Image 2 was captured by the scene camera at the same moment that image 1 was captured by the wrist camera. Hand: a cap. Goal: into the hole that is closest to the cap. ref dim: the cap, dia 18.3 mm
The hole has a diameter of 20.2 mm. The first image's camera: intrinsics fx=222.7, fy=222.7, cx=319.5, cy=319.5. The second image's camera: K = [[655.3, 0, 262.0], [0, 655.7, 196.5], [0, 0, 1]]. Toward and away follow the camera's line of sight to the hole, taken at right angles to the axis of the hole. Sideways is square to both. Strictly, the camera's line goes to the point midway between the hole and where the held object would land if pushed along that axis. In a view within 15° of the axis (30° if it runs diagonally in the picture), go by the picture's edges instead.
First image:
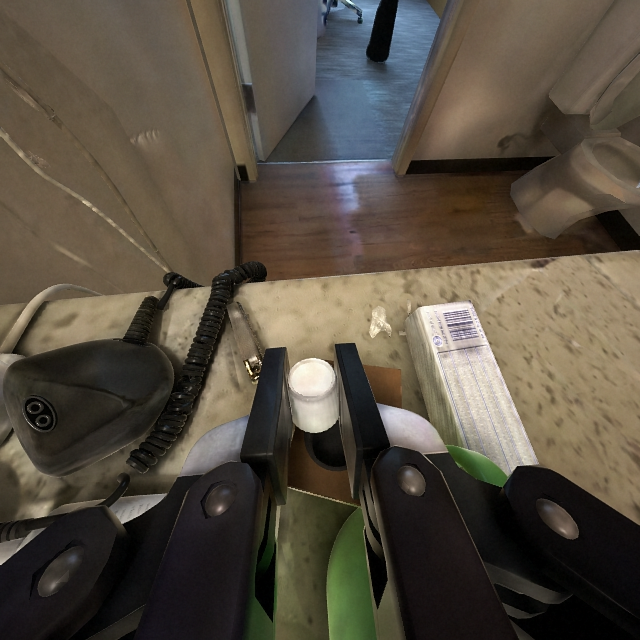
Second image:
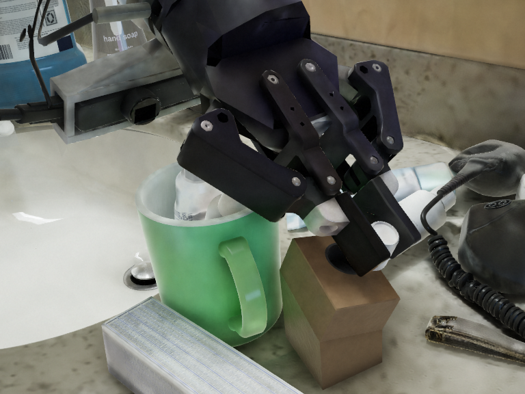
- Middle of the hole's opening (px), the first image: [335, 433]
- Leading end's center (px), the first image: [314, 407]
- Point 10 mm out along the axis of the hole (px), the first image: [333, 425]
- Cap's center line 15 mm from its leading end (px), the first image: [312, 384]
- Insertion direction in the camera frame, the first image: [0.12, 0.65, 0.75]
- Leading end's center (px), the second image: [369, 256]
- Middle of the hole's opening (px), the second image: [346, 258]
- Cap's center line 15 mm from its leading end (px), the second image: [380, 238]
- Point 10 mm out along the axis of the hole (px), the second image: [353, 244]
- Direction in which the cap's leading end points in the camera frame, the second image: [-0.26, 0.64, 0.72]
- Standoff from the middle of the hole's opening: 6 mm
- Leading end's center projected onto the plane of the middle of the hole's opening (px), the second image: [365, 264]
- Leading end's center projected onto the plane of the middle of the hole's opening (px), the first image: [317, 413]

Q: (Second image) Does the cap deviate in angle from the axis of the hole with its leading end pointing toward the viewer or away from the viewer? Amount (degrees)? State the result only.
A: Away, 8°

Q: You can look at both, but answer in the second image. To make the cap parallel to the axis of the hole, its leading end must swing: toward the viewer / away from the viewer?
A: Toward

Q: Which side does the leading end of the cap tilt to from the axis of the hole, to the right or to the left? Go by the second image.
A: Left

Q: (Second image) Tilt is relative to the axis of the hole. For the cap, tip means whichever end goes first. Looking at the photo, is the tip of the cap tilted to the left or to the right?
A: To the left.

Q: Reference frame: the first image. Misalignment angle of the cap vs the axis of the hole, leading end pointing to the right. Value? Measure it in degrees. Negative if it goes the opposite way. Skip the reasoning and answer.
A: -7

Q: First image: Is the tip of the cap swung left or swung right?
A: It's swung left.
